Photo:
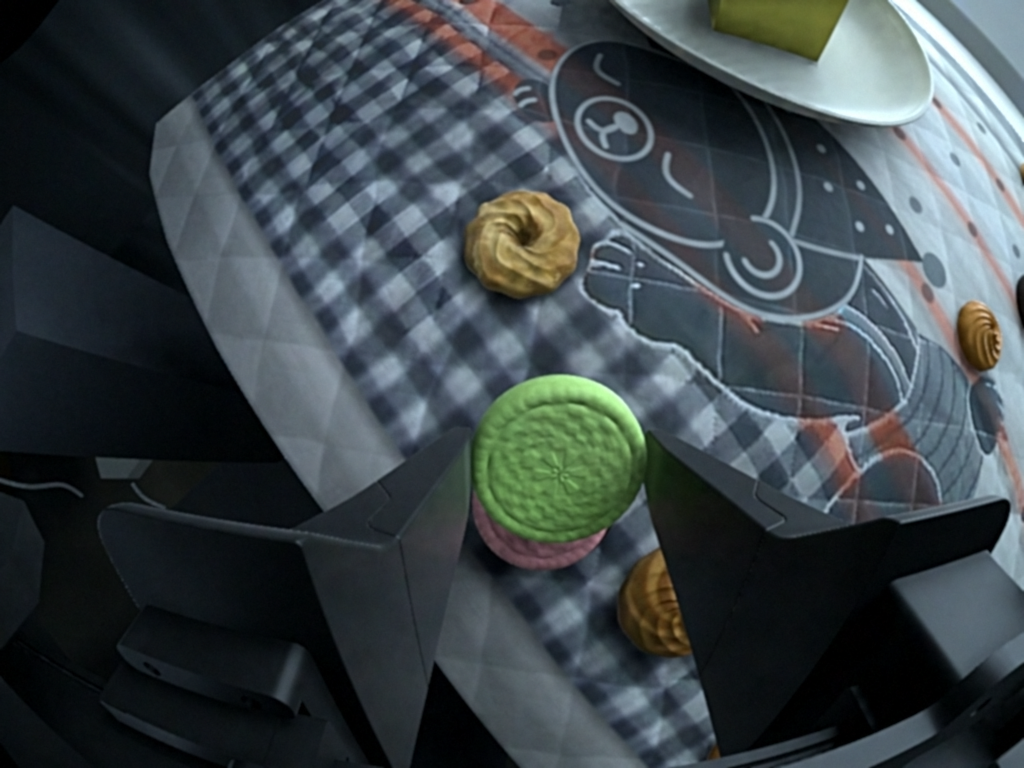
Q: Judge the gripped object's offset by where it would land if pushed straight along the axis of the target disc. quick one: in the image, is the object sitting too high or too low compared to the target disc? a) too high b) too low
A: a

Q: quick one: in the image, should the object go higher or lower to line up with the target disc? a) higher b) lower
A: b

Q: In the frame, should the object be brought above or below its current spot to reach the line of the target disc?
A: Below

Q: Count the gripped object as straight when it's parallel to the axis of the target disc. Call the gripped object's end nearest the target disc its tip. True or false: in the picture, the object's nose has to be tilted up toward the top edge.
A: False

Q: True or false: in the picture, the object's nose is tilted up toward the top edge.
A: True

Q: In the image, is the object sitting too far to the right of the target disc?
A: Yes

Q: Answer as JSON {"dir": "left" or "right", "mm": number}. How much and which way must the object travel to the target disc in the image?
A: {"dir": "left", "mm": 4}

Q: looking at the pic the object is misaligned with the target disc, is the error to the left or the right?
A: to the right

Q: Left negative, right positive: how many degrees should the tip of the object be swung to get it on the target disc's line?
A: 3°
